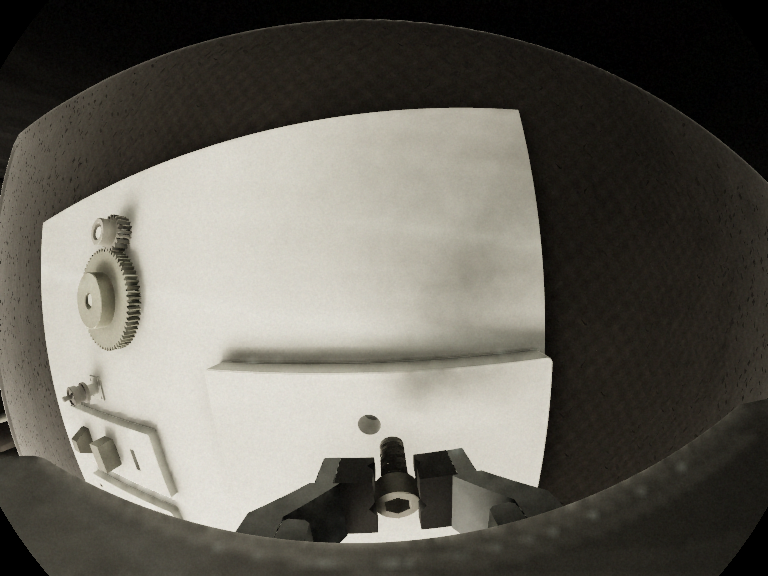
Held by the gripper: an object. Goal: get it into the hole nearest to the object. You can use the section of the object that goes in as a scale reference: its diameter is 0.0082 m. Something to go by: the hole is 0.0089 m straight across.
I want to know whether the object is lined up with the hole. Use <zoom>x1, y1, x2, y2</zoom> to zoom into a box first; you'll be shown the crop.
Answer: <zoom>330, 390, 450, 510</zoom>
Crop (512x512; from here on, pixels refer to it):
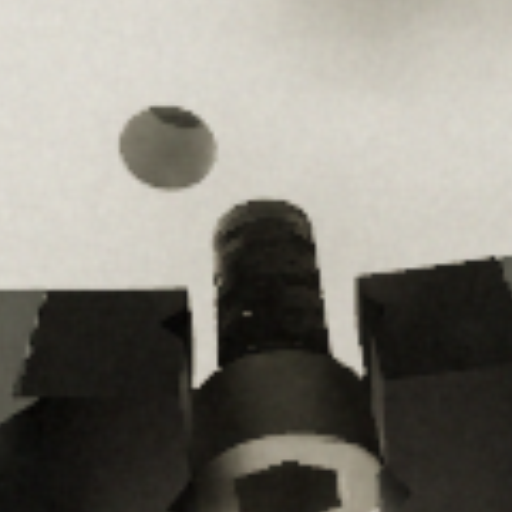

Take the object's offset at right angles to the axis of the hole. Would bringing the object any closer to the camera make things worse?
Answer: Yes

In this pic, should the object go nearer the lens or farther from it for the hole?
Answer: Farther

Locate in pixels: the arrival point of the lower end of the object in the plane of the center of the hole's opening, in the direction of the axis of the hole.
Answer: (272, 145)

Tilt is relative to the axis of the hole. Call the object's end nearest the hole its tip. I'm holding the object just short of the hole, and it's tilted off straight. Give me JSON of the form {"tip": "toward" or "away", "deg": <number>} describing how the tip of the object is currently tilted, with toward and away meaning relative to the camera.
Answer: {"tip": "toward", "deg": 8.1}

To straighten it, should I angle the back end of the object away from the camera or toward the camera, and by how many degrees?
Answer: Toward the camera, 8.1 degrees

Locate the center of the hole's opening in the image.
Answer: (167, 148)

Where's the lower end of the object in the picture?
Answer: (261, 231)

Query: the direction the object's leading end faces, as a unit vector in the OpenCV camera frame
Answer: [-0.04, -0.18, 0.98]

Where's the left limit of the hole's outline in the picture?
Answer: (120, 139)

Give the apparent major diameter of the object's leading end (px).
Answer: 102

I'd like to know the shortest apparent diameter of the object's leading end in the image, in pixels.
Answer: 74

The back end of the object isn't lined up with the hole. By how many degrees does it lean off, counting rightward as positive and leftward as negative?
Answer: +8.5°

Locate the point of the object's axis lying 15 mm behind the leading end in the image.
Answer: (274, 358)

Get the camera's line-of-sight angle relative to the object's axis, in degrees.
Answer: 40.2

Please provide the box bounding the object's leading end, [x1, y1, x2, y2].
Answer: [211, 193, 312, 268]
